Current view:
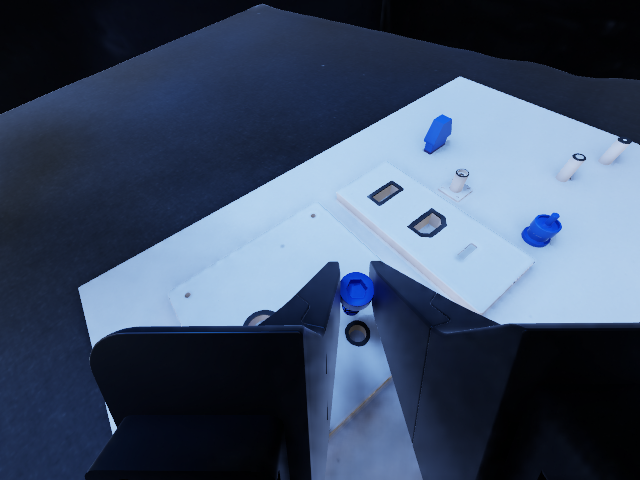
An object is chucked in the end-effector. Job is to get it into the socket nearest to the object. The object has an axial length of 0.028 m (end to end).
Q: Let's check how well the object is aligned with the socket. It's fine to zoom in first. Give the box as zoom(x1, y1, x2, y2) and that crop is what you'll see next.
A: zoom(300, 260, 400, 360)
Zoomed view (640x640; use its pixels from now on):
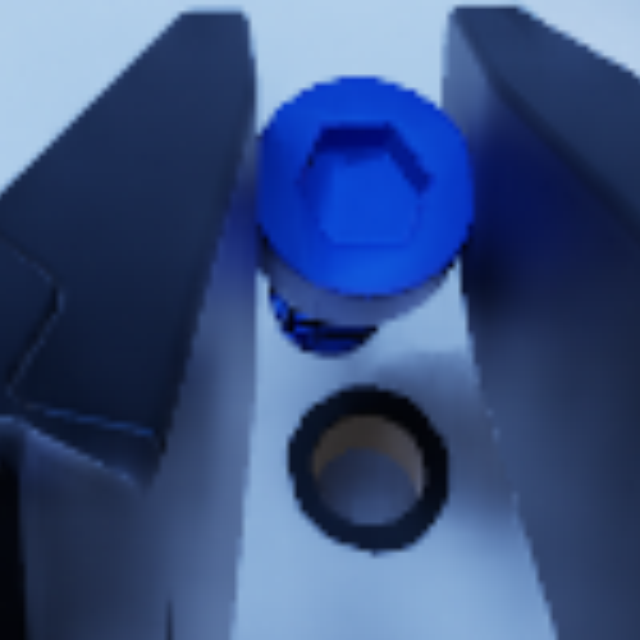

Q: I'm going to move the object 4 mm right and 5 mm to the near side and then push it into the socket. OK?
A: No. Swing the object's rear end 3 degrees left and 8 degrees to the far side, pivoting on its leading end. Then make that move, and push it straight in.

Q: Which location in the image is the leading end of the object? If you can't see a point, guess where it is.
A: (327, 297)

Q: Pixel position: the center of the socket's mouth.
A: (368, 467)

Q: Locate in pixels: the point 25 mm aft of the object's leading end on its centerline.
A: (353, 197)

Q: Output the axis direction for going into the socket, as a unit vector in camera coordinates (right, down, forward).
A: [0.08, 0.57, 0.81]

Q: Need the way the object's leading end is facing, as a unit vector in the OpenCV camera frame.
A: [0.04, 0.45, 0.89]

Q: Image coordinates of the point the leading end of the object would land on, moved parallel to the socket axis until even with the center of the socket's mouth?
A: (324, 400)

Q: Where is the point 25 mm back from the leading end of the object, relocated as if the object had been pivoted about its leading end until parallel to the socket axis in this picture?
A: (332, 135)
